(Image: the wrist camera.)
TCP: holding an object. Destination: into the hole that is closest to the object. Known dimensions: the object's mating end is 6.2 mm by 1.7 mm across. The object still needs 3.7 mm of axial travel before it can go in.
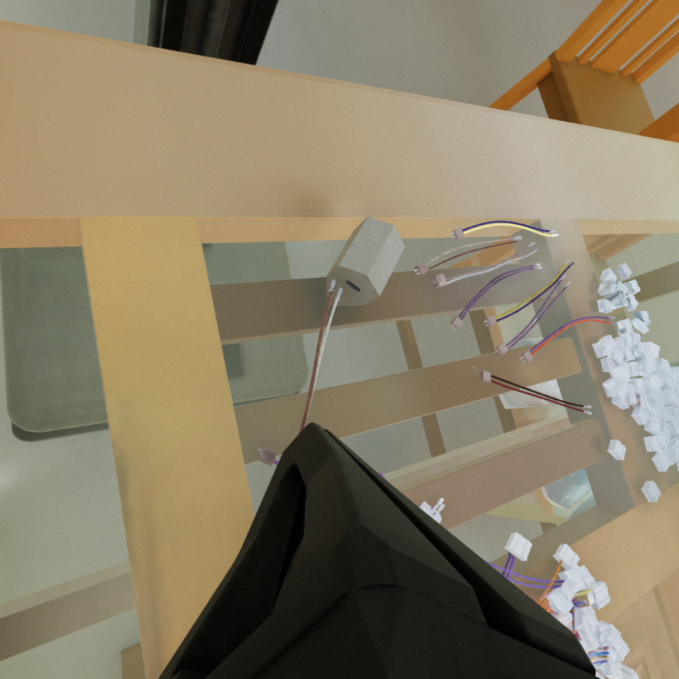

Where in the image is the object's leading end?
(337, 284)
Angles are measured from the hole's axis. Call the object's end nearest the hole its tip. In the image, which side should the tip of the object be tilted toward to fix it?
Right
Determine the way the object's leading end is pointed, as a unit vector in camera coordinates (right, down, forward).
[0.17, -0.73, 0.66]
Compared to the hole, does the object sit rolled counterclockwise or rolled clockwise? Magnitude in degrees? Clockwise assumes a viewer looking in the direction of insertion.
Hard to tell from this view: somewhere between 29.0° clockwise and 0.0°. I'd look again from closer, or from another side.
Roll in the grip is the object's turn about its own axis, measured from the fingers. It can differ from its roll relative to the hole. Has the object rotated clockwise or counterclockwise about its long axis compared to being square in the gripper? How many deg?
Can't tell exactly from this view: somewhere between 24.0° clockwise and 5.0° counterclockwise. I'd look again from closer, or from another side.
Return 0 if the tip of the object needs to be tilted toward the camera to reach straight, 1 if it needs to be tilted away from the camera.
0
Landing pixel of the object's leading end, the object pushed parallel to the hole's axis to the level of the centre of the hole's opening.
(341, 277)
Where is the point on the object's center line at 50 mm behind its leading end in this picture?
(312, 379)
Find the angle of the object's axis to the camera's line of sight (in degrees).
41.7°
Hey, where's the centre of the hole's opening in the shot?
(352, 286)
